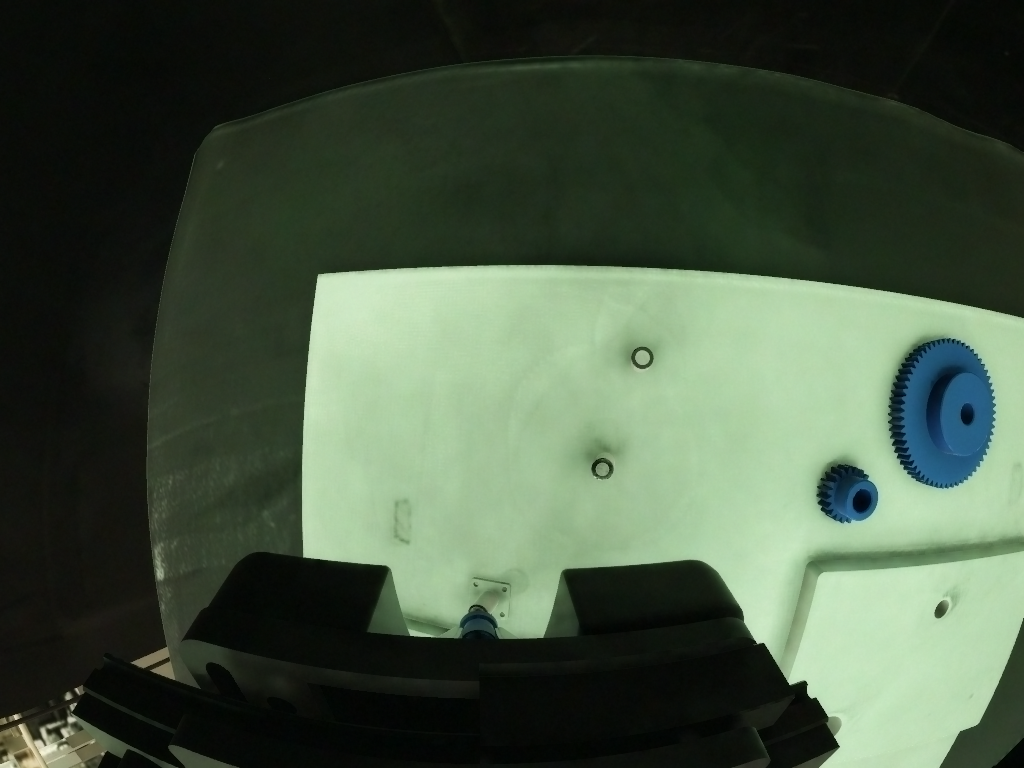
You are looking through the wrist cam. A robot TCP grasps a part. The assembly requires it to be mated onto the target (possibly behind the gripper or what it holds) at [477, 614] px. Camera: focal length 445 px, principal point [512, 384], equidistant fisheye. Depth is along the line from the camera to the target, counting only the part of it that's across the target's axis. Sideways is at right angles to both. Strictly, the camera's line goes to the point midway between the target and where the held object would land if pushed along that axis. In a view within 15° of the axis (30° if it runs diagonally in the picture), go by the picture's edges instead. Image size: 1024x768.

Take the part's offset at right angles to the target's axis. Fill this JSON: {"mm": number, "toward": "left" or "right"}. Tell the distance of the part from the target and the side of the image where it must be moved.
{"mm": 3, "toward": "left"}
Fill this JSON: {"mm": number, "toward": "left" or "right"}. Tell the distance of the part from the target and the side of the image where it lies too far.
{"mm": 3, "toward": "right"}
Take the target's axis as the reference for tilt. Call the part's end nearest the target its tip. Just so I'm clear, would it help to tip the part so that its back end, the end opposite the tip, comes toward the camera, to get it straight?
No
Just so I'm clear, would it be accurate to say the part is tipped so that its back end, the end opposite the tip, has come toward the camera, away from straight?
Yes
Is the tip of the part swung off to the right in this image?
No.
